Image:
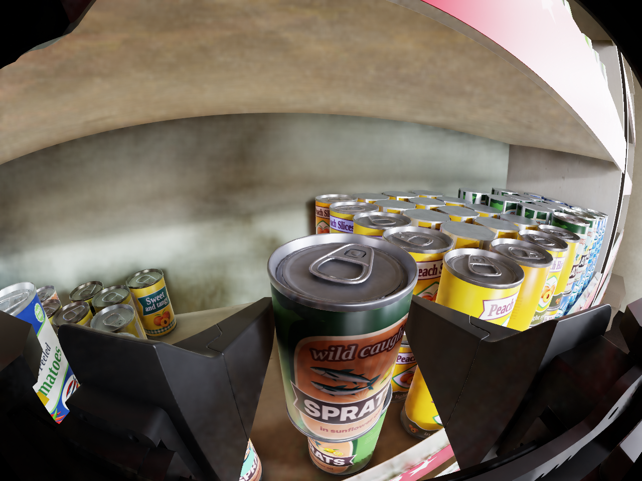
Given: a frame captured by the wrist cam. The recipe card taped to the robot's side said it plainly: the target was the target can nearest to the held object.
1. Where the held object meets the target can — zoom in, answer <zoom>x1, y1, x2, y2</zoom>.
<zoom>110, 171, 420, 481</zoom>
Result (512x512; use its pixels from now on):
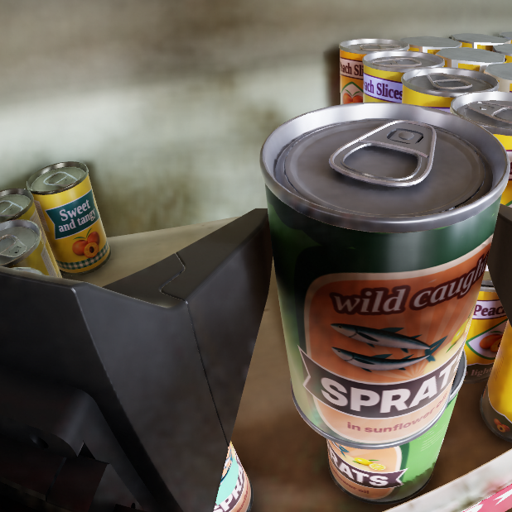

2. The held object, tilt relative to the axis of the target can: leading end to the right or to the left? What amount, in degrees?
1.0° left

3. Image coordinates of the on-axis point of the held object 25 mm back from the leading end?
(374, 337)

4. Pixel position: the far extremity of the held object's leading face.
(376, 323)

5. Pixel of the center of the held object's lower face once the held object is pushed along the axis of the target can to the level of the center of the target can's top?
(371, 384)

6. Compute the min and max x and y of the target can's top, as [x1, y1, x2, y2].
[317, 307, 466, 418]

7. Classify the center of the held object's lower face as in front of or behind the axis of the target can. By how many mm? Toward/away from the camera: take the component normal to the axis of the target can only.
12.8 mm in front

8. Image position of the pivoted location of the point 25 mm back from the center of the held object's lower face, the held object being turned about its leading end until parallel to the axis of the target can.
(373, 334)

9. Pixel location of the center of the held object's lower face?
(371, 381)

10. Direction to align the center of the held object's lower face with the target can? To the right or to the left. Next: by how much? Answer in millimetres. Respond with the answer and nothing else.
6.8 mm right

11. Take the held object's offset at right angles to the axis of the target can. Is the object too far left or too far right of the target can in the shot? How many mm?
Left, 6.8 mm

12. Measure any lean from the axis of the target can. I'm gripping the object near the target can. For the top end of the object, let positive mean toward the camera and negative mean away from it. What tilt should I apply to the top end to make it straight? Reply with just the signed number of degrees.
-2.8

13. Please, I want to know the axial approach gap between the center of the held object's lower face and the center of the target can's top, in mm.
1.8

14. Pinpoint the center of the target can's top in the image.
(392, 357)

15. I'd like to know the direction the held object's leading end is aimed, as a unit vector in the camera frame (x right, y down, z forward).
[0.00, 0.92, 0.38]
